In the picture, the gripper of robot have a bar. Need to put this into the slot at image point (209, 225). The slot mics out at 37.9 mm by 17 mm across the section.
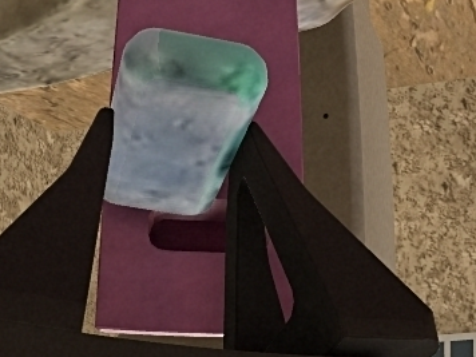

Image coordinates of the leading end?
(151, 197)
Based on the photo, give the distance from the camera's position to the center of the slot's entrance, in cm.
21.3 cm
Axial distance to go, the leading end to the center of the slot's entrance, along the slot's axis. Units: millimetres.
Hard to tell from nearly end-on: probably 11 to 33 mm. A look from the side would help.
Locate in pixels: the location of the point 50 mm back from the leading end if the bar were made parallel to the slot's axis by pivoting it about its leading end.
(153, 148)
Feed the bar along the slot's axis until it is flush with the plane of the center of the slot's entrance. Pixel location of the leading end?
(150, 207)
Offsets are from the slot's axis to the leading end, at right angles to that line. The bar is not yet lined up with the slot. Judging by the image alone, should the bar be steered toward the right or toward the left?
Toward the right
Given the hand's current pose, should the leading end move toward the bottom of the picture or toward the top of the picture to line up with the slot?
down
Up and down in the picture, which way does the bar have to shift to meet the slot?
Down
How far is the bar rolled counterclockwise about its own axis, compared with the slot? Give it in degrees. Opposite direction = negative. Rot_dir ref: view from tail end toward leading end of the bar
-3
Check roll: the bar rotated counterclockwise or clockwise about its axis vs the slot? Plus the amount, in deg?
clockwise, 3 degrees
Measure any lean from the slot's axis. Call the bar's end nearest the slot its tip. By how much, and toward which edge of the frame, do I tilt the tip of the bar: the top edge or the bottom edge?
20° toward the top edge
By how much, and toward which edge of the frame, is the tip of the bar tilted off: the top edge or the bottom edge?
20° toward the bottom edge
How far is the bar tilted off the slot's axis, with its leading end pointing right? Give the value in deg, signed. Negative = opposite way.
-10
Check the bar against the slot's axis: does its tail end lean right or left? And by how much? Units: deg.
right, 10 degrees
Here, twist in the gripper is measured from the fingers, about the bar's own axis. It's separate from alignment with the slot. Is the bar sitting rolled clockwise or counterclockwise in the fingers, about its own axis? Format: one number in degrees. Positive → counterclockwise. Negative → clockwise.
-1
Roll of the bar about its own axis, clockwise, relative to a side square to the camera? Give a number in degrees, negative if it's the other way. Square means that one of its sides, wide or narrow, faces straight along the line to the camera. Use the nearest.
-12
